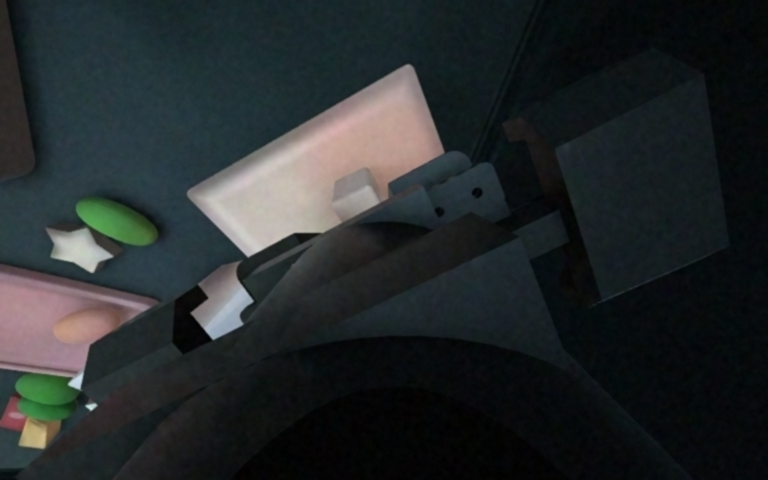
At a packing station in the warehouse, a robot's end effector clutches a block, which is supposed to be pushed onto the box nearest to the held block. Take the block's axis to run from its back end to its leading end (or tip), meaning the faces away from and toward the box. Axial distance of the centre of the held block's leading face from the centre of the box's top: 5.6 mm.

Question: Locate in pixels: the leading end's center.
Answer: (376, 219)
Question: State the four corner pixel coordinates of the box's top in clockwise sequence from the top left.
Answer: (183, 192), (412, 58), (486, 264), (326, 340)
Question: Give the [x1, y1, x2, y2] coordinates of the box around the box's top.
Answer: [183, 58, 486, 340]
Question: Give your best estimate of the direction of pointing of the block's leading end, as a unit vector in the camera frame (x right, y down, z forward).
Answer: [-0.15, -0.51, 0.85]
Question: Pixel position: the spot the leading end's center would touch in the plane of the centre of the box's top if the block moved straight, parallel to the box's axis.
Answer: (375, 215)
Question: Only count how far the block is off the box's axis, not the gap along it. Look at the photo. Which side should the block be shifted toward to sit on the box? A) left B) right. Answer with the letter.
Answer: A
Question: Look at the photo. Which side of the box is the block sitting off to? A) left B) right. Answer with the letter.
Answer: B
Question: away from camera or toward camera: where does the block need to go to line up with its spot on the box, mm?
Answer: away from camera, 11.7 mm
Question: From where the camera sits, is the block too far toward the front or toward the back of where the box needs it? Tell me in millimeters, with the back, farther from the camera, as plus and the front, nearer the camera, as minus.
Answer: -11.7 mm
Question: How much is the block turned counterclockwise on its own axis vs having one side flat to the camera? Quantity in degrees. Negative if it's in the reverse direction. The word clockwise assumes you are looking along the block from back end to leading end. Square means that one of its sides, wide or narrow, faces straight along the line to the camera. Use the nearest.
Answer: 13
